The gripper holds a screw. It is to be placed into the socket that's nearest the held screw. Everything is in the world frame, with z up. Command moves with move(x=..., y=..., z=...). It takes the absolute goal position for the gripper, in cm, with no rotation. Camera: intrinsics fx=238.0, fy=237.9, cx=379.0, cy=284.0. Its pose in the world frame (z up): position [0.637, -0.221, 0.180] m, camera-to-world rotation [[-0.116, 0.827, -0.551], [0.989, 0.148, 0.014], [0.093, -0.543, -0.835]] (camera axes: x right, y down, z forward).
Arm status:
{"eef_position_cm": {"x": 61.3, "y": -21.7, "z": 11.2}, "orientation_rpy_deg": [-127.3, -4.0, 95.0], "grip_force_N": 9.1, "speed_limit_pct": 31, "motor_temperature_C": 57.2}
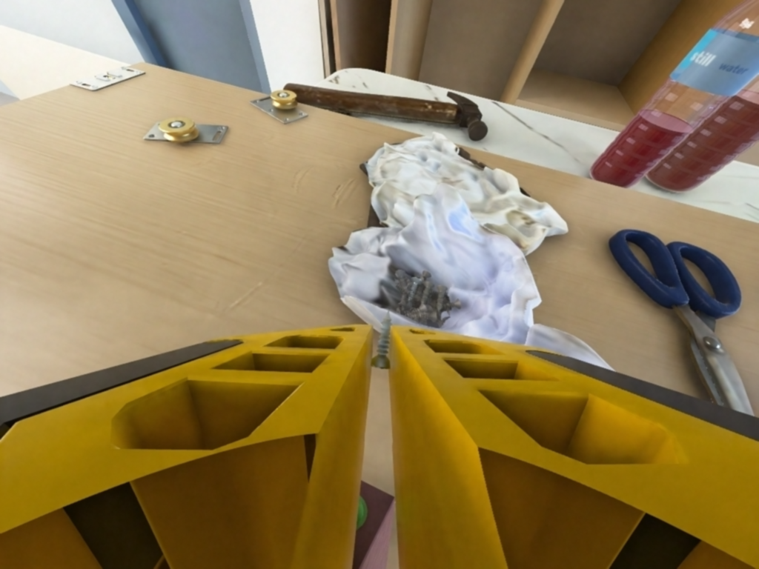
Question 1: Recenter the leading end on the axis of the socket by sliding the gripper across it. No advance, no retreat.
move(x=61.6, y=-22.2, z=11.8)
